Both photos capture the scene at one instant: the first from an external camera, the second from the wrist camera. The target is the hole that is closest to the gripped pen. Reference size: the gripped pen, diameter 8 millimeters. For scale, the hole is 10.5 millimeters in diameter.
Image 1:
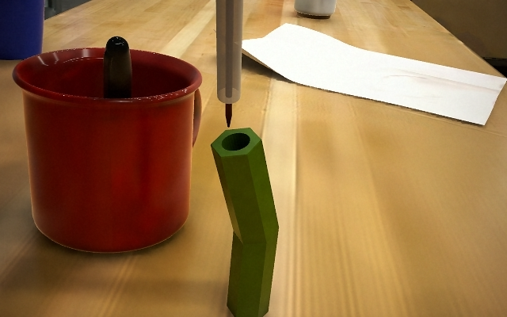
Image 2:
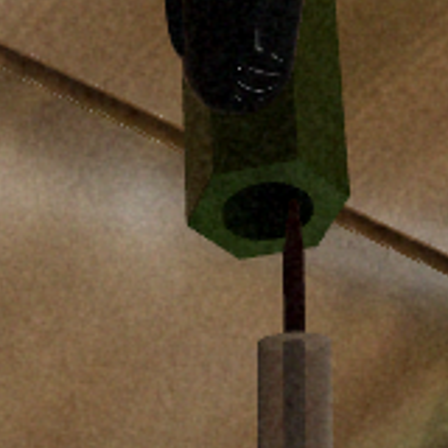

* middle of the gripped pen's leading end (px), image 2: (293,200)
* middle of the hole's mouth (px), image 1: (235,141)
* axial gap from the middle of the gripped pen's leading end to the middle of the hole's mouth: 0.003 m
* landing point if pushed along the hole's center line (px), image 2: (292,178)
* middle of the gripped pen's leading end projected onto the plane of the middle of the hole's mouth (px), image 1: (230,133)
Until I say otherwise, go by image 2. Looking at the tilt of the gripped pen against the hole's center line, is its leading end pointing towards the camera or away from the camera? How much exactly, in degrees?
18° towards
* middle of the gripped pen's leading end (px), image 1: (228,126)
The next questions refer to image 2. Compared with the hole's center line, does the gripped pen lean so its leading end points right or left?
right
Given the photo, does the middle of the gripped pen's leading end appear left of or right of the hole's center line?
right
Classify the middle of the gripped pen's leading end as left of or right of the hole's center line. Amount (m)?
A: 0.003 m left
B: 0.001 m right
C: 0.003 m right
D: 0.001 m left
C
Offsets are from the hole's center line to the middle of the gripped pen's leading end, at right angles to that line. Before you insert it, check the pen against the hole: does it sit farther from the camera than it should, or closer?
Closer
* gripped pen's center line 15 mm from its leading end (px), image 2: (294,333)
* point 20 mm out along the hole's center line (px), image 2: (274,360)
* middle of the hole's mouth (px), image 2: (267,212)
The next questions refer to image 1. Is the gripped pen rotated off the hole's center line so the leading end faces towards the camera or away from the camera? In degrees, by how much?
15° away
